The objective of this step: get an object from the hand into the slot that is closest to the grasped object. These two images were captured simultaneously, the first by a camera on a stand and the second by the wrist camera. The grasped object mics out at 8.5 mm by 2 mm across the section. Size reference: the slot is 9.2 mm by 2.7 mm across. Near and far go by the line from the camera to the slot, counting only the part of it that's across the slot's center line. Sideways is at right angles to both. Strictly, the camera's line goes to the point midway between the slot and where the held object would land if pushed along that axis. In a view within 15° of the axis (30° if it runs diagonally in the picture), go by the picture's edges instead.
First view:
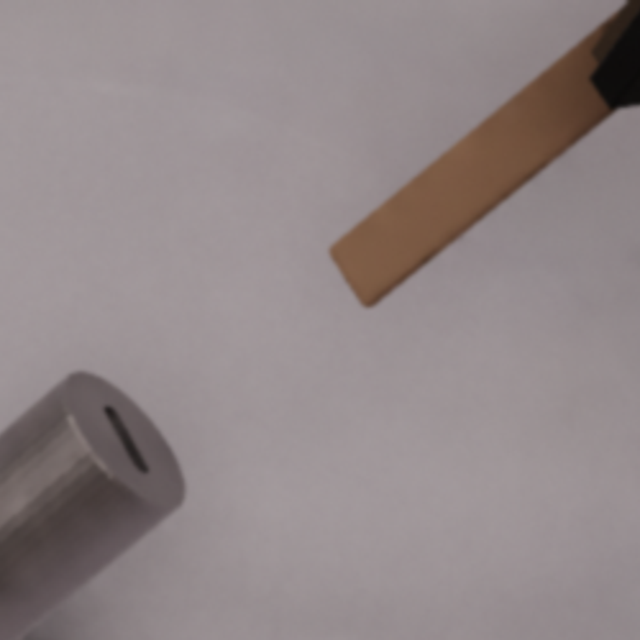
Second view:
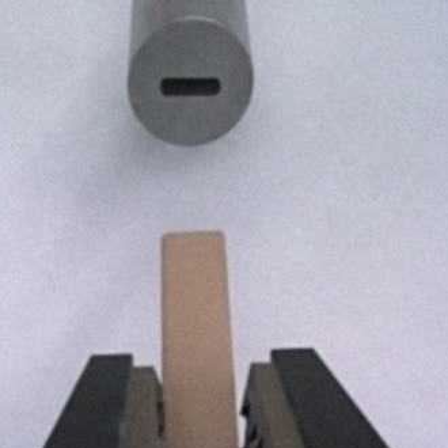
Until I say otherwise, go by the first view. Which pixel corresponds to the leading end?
[346, 280]
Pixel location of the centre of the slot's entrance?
[126, 439]
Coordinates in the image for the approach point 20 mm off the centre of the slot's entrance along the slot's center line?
[258, 327]
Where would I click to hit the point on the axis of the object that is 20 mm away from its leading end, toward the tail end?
[490, 163]
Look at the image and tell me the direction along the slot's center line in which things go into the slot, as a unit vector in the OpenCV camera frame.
[-0.69, 0.58, 0.44]
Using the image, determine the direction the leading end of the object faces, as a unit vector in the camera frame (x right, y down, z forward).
[-0.71, 0.58, 0.40]
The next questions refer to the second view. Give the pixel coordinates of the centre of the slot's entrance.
[190, 87]
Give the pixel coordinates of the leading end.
[192, 235]
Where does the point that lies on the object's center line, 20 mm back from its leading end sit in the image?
[196, 343]
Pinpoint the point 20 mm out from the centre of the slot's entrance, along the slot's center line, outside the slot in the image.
[192, 160]
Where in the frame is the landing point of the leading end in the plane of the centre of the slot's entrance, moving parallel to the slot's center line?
[189, 119]
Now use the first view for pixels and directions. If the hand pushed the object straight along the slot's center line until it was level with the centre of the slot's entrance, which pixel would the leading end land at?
[150, 445]
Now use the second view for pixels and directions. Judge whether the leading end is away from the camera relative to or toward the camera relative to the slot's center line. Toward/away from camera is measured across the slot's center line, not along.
Away
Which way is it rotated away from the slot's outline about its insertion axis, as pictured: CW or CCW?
CCW
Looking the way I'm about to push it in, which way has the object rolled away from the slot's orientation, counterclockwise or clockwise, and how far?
Counterclockwise, 2°.
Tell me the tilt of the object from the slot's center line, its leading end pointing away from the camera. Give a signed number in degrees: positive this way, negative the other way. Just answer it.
-3
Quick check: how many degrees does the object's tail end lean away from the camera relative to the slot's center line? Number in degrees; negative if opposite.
3
